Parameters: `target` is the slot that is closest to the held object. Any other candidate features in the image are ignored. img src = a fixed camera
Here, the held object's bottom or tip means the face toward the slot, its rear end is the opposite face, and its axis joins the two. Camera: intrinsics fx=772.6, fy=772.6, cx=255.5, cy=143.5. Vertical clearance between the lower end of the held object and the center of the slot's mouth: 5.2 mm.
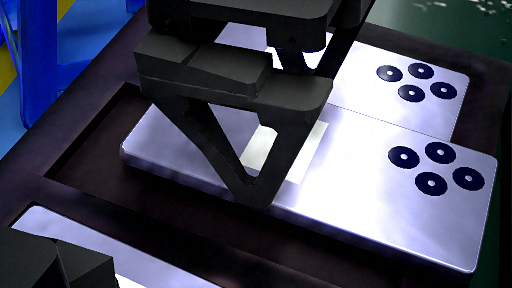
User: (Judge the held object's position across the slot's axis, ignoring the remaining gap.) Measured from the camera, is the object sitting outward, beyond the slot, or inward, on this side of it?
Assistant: Outward
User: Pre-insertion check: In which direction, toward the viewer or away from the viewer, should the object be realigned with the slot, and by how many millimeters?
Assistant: Toward the viewer, 11.3 mm
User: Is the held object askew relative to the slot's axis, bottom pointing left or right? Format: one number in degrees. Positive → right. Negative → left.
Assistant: -1
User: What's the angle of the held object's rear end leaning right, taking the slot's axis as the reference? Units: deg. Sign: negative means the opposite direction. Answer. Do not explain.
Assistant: +1
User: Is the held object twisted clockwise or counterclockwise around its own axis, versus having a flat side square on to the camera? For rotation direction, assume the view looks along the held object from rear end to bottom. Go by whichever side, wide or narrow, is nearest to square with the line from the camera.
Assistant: clockwise
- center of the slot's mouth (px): (243, 180)
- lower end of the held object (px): (311, 166)
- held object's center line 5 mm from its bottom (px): (313, 158)
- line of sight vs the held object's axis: 46°
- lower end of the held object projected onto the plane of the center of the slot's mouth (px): (309, 174)
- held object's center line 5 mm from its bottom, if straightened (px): (313, 158)
